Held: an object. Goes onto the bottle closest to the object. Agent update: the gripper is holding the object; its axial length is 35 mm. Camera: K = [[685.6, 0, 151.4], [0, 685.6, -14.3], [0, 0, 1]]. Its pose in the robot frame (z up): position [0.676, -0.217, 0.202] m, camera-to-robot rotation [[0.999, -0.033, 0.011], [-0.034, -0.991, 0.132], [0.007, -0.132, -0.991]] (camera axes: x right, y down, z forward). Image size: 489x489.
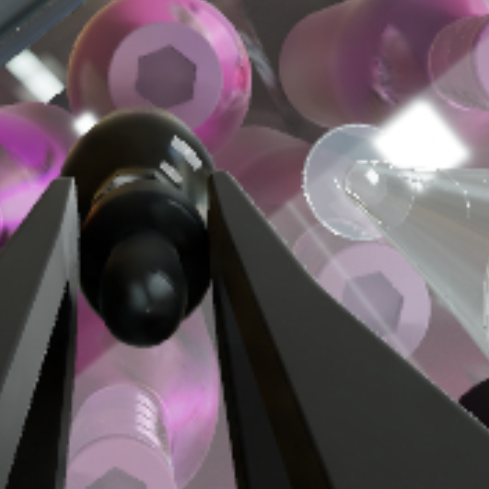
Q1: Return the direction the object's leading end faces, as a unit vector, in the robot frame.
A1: [0.00, 0.01, -1.00]
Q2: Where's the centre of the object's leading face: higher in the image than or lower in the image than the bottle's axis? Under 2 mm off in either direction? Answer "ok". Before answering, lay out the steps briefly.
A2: Leading end at (144, 243), bottle at (136, 221)
Gap along the axis ≈ 2.0 mm
Pushed straight on, it lands at (144, 240)
Its miss has a component of 18.7 px toward the bottom of the picture
Scale that way ≈ 5.87 px/mm
Offset = 18.7 / 5.87 = 3.2 mm
So: Lower
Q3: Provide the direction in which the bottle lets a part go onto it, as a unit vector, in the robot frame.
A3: [0.00, 0.00, -1.00]
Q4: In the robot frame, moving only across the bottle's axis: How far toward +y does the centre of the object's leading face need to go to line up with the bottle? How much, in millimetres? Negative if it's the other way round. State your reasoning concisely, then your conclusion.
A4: Move to the right ≈ -1.5 mm, along [1.00, -0.03, 0.00]
Move toward the bottom of the picture ≈ -3.2 mm, along [-0.03, -1.00, 0.00]
y: -1.5 × -0.03 + -3.2 × -1.0 = 3.2 mm
So: +3.2
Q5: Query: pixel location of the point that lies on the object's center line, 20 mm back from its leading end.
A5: (143, 277)
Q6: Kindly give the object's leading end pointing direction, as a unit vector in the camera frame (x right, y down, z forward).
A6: [0.00, 0.13, 0.99]
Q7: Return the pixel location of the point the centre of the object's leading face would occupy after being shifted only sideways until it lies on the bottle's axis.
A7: (136, 224)
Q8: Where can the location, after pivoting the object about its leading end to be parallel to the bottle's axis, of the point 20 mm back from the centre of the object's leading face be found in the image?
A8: (144, 276)
